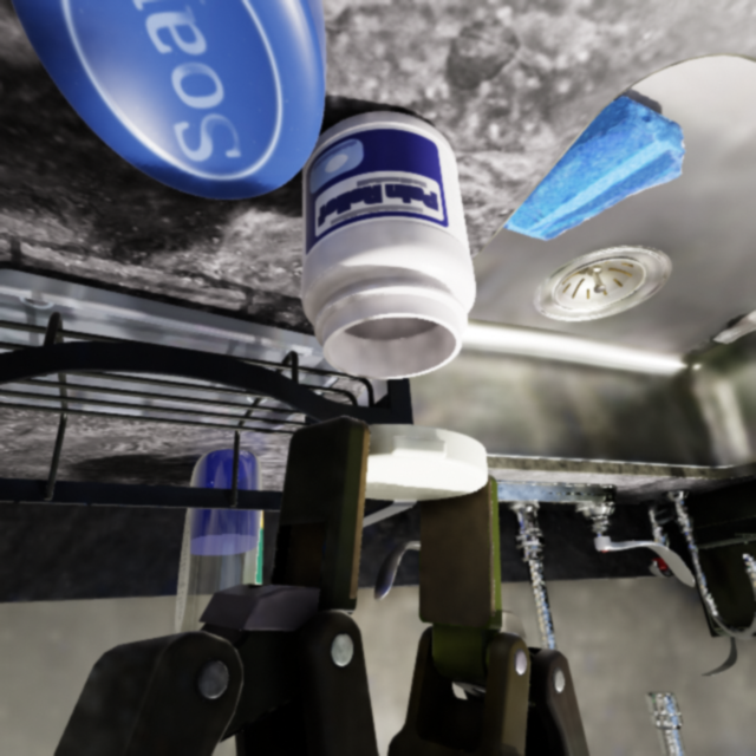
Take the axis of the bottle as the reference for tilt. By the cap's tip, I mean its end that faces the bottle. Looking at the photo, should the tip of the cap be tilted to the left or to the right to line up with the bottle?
To the left.
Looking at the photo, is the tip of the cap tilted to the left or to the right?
To the right.
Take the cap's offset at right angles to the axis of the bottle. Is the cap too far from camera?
Yes
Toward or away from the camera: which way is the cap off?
Away from the camera
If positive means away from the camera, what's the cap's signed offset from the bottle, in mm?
+2.7 mm
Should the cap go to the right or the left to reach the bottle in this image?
The right
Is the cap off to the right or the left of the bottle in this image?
The left
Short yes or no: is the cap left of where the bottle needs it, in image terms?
Yes
